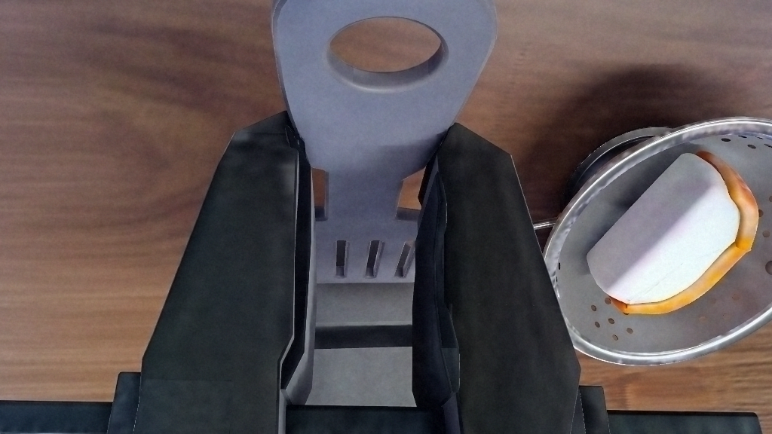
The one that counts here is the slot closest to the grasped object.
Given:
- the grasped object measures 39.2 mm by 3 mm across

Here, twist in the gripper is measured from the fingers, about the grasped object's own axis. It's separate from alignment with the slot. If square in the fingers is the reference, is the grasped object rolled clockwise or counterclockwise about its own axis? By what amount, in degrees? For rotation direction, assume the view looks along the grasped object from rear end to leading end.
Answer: 1 degree counterclockwise
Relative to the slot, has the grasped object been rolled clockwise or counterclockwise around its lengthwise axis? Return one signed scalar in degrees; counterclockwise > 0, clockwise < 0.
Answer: -2
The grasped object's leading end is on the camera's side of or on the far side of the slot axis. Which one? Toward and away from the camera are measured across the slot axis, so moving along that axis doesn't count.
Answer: Far side
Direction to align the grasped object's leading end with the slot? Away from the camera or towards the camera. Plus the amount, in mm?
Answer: 14.2 mm towards
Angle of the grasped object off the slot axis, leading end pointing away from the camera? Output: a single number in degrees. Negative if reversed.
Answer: 2
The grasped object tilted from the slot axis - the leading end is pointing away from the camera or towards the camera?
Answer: Away
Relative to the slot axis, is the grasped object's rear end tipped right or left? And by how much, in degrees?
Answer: 0 degrees
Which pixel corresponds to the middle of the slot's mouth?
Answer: (339, 335)
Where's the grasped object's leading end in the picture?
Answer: (353, 278)
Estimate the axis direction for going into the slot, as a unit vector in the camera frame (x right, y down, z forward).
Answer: [-0.10, 0.42, 0.90]
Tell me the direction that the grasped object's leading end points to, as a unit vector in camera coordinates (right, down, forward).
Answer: [-0.08, 0.39, 0.92]
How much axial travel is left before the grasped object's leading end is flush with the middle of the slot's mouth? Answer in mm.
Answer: Hard to tell when looking along the axis: about 0 to 13 mm. A side view would settle it.
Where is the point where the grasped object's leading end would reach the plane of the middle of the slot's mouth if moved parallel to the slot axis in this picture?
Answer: (353, 278)
